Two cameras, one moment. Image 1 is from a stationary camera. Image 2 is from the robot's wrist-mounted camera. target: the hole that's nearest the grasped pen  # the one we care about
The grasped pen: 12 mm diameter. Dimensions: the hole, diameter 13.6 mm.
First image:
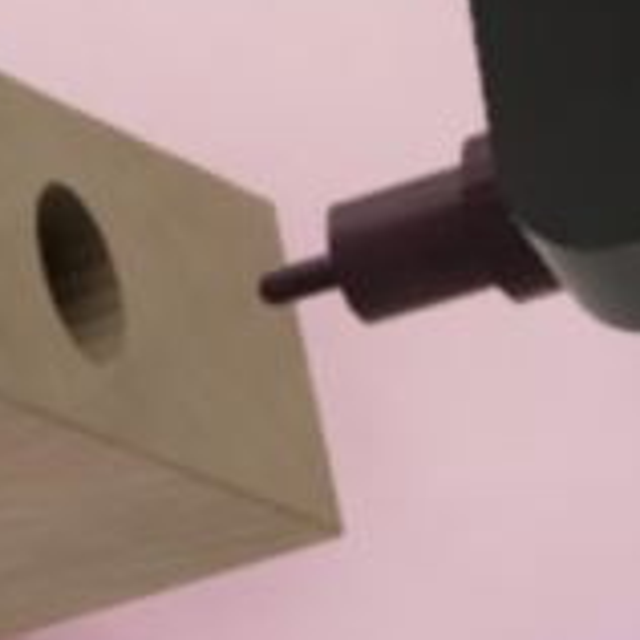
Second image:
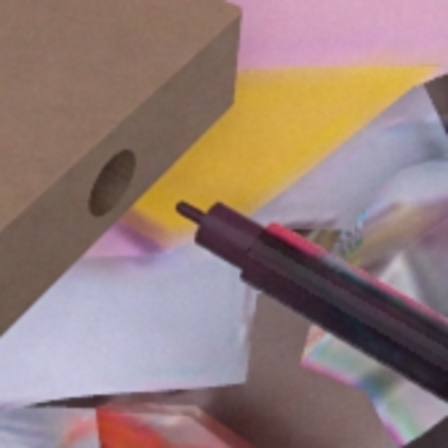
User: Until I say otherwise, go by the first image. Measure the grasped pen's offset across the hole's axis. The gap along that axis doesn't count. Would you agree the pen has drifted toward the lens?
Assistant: No

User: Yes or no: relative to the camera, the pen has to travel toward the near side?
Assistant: Yes

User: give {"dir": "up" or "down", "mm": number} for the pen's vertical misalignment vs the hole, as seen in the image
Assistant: {"dir": "down", "mm": 4.8}
